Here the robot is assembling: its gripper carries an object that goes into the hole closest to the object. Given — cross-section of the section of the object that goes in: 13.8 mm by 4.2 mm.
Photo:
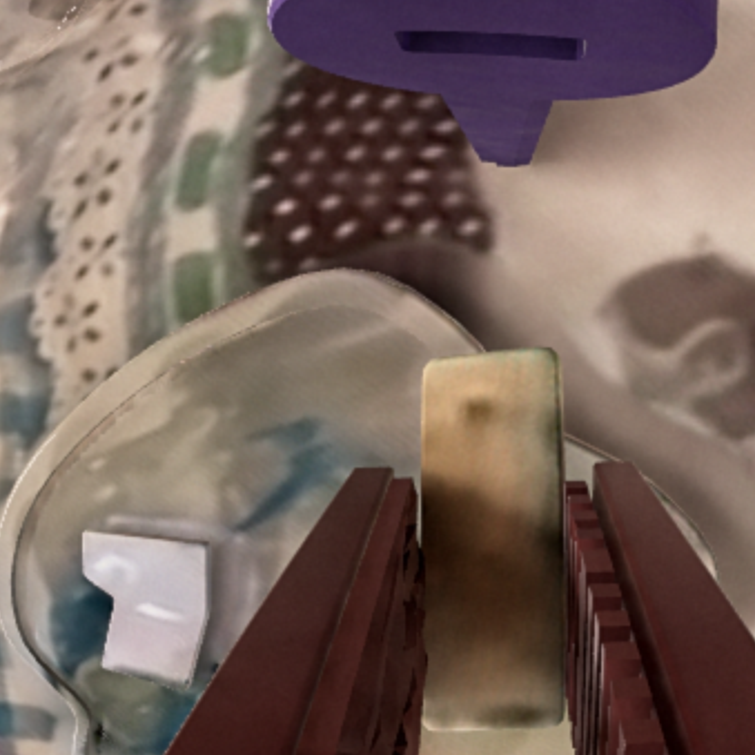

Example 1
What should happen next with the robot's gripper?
Tilt the object's rear end 4.7 degrees to the left and 7.0 degrees away from the viewer, pivoting on its leading end. Twist it 7.6 degrees clockwise, as seen from its rear end. Move the object 2.2 mm to the left and 9.0 mm toward the viewer. Then guide it straight in.
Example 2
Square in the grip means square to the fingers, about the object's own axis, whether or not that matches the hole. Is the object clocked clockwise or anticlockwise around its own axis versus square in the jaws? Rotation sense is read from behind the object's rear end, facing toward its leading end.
Anticlockwise
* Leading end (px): (493, 348)
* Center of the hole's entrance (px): (490, 44)
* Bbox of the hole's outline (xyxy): [392, 30, 587, 61]
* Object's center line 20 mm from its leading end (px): (497, 555)
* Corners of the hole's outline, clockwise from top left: (392, 30), (587, 39), (582, 61), (402, 52)
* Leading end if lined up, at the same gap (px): (469, 350)
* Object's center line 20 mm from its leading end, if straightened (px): (480, 550)
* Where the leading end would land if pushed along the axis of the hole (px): (513, 75)
